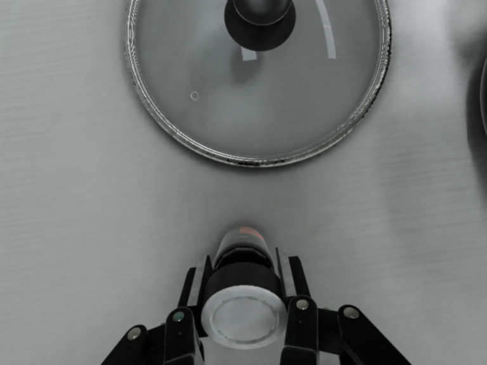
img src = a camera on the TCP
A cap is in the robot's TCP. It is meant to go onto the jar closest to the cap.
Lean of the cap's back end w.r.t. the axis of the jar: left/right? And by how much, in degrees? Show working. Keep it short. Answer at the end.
Leading end at (244, 292)
10 mm back along its center line: (244, 308)
If it were straight, that would be at (244, 301)
The difference has a component of 0.4 px left
At about 2.03 px/mm, that's 0.4 / 2.03 = 0.2 mm
Its back end leans asin(0.2 / 10) = 1° that way, so its leading end points right
Answer: left, 1°

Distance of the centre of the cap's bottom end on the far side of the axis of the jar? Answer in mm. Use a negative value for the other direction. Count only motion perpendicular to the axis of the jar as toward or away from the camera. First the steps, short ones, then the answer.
Leading end at (244, 292), jar at (243, 280)
Gap along the axis ≈ 14.6 mm
Pushed straight on, it lands at (244, 282)
Its miss has a component of 2.9 px to the far side
Scale that way ≈ 1.72 px/mm
Offset = 2.9 / 1.72 = 1.7 mm
Answer: 1.7

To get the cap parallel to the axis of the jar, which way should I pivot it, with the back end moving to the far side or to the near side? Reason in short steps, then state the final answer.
If it were straight, the cap would be seen about 22° from end-on
It's seen about 47° from end-on
Its back end leans 47 - 22 = 25° to the far side, so its leading end points to the near side
Answer: near side
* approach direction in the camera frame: [-0.01, 0.03, 1.00]
